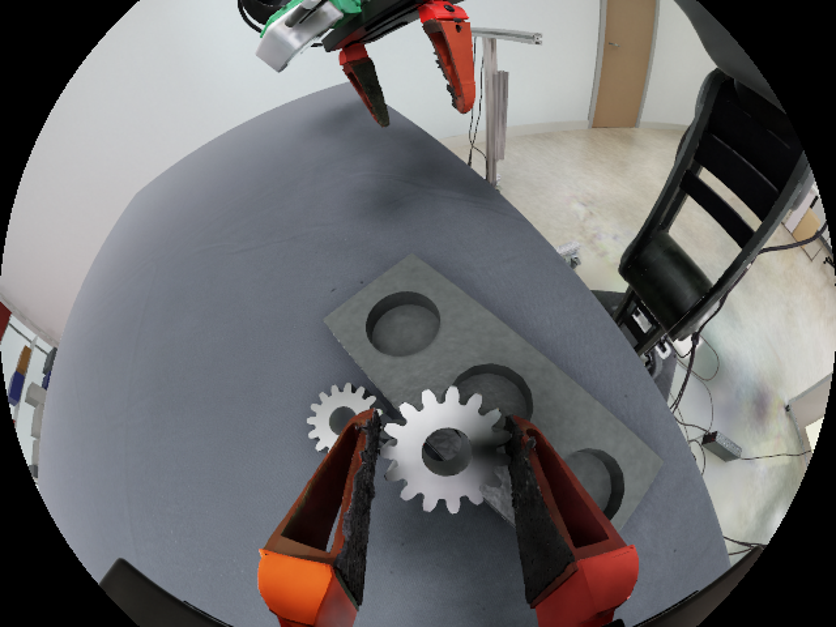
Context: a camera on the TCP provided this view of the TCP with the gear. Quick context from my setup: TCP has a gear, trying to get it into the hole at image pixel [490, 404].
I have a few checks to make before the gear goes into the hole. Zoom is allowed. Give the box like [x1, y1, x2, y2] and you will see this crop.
[270, 357, 540, 627]
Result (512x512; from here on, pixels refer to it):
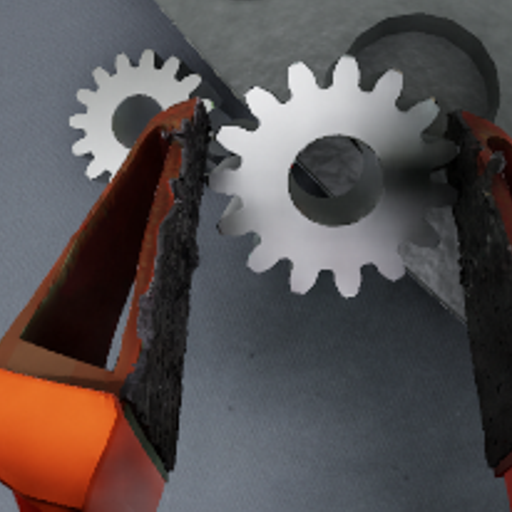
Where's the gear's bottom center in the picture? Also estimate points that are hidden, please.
x=326, y=162
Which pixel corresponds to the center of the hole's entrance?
x=418, y=90
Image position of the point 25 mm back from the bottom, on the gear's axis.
x=336, y=181
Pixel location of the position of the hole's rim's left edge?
x=333, y=96
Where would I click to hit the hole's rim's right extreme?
x=499, y=82
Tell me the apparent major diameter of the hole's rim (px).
167 px
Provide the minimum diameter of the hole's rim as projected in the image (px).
159 px
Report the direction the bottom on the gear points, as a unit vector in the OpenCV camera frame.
[0.02, 0.32, 0.95]
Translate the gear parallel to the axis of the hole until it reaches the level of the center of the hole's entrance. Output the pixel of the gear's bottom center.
x=331, y=175
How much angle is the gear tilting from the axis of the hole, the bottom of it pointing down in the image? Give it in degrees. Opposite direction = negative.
-14
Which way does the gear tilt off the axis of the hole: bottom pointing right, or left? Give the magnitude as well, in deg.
left, 6°
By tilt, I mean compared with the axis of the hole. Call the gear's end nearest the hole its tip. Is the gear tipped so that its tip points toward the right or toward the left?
Its tip points toward the left.
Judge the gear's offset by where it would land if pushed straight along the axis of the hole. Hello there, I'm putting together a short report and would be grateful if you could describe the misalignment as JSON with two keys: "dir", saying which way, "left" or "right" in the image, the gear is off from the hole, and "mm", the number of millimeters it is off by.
{"dir": "left", "mm": 23.6}
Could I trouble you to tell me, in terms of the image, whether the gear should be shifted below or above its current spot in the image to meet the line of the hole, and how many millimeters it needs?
Above, 21.5 mm
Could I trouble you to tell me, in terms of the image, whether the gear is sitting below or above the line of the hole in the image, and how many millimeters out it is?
Below, 21.5 mm
